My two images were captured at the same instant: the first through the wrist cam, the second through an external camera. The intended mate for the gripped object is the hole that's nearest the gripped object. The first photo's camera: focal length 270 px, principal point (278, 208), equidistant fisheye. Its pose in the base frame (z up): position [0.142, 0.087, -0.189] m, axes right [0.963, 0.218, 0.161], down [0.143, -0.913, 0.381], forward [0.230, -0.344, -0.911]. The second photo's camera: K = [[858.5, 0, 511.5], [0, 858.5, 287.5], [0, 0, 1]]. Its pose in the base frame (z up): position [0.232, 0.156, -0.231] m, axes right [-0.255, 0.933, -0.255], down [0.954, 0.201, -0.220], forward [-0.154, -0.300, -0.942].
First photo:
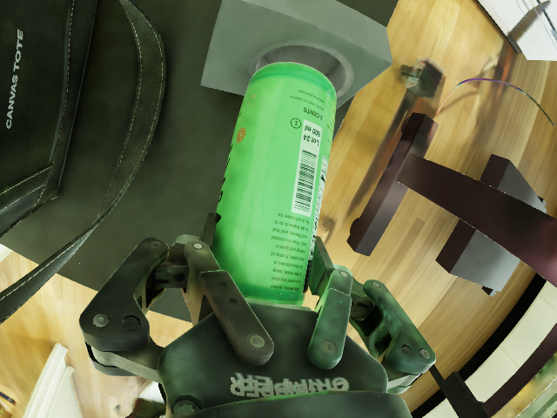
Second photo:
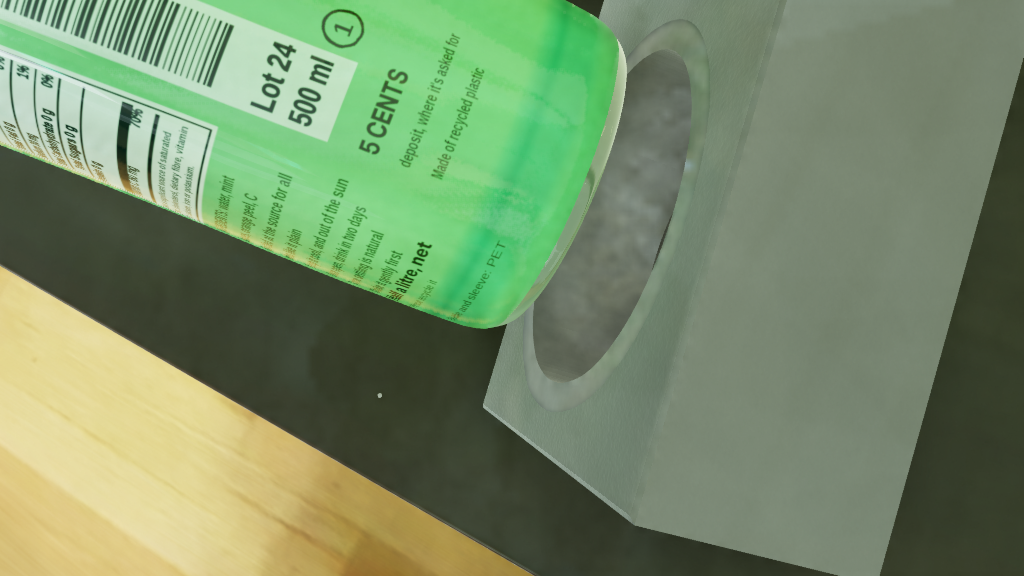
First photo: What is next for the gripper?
Tilt the gripped object's tail end 5 degrees right, pivoting on its leading end. Move the gripped object 4 mm right and 2 mm to the near side. Then push it straight in.
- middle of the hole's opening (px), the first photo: (300, 76)
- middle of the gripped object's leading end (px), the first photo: (293, 86)
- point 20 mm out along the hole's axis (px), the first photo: (298, 97)
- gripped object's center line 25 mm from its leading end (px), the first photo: (288, 113)
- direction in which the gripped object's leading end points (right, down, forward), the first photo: [0.18, -0.97, 0.19]
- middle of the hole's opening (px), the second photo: (601, 217)
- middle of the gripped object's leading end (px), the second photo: (560, 189)
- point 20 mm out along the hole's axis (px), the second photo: (509, 185)
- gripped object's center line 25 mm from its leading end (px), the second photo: (447, 141)
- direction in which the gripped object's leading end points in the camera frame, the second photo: [0.91, 0.36, 0.21]
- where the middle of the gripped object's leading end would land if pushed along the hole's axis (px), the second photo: (598, 202)
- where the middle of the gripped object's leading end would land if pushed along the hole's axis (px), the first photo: (294, 78)
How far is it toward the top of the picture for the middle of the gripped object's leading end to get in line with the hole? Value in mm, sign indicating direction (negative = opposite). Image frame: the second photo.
-3
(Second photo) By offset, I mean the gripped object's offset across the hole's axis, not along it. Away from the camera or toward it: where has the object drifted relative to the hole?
Away from it
